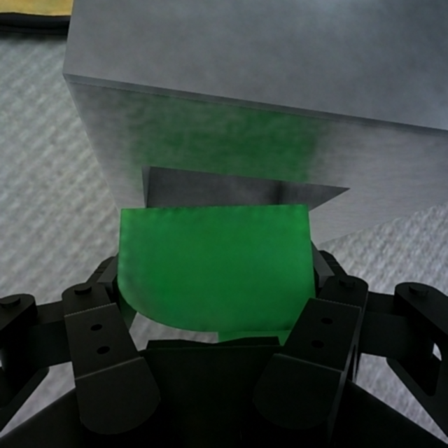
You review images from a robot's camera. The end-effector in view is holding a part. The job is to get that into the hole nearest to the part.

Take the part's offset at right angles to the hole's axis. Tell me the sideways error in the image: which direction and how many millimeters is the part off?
Left, 4 mm
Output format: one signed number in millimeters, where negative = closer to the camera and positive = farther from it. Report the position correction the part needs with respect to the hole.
-17
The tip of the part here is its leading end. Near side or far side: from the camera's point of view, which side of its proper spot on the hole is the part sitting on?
Far side
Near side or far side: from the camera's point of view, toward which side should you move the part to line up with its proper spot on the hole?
Near side
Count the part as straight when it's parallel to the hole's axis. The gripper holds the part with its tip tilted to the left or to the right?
The tip is tilted to the left.
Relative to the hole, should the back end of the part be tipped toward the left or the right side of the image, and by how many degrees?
Toward the left side, 3.8 degrees
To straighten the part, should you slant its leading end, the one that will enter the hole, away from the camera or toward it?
toward
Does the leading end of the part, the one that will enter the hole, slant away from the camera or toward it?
away
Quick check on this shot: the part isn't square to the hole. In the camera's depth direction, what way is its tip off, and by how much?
Away from the camera, 3.0°
